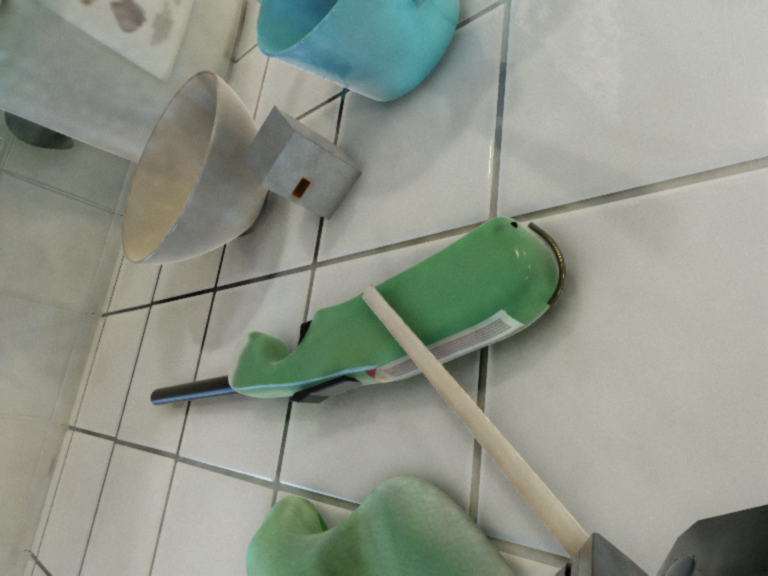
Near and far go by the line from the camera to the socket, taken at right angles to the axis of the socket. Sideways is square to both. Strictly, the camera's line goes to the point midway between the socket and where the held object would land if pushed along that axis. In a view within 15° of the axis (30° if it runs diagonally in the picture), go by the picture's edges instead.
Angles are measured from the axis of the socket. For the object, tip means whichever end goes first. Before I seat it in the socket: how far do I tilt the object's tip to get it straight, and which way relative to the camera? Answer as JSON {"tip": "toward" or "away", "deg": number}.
{"tip": "toward", "deg": 6}
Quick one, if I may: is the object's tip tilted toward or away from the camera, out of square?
Away
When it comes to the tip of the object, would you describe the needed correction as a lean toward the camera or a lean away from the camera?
Toward
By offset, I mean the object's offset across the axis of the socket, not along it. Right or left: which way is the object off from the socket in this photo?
It's off to the left.
